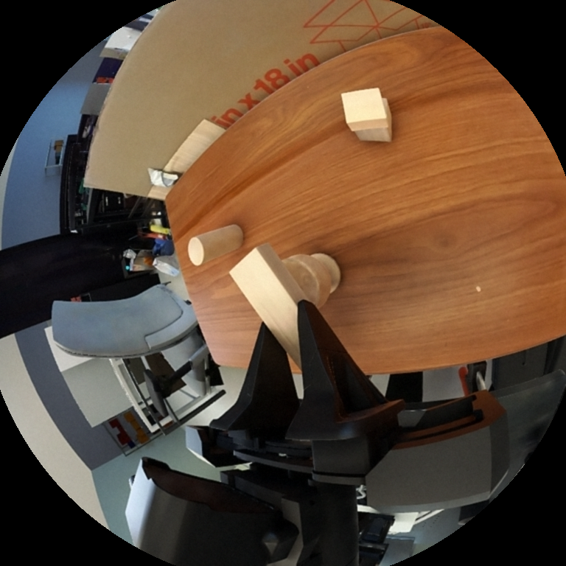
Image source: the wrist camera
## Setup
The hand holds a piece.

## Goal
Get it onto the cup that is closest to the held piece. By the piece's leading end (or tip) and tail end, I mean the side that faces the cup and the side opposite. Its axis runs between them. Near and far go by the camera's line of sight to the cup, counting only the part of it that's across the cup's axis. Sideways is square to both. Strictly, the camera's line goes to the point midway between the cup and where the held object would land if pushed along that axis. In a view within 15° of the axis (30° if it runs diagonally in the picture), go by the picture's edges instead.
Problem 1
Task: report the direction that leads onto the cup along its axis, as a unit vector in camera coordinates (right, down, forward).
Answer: [0.55, -0.24, 0.80]
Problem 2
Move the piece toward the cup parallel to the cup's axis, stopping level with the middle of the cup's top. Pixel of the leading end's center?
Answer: (306, 301)
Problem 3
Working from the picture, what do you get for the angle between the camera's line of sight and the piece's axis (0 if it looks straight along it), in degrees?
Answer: 38.7°
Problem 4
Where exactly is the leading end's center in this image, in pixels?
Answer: (293, 310)
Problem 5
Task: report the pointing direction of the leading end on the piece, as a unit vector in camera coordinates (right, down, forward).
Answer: [0.46, -0.36, 0.81]
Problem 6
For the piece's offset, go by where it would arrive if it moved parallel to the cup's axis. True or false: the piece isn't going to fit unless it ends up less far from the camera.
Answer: False
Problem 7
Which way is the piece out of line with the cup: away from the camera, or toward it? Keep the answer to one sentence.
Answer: It is out of line toward the camera.
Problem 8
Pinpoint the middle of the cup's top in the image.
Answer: (291, 289)
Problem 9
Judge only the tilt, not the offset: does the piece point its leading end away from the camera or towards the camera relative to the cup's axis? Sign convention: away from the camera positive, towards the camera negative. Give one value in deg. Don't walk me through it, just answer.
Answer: +0.3
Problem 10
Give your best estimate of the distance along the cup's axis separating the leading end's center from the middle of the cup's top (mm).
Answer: 18.6 mm
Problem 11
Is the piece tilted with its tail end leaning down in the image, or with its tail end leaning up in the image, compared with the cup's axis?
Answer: Down
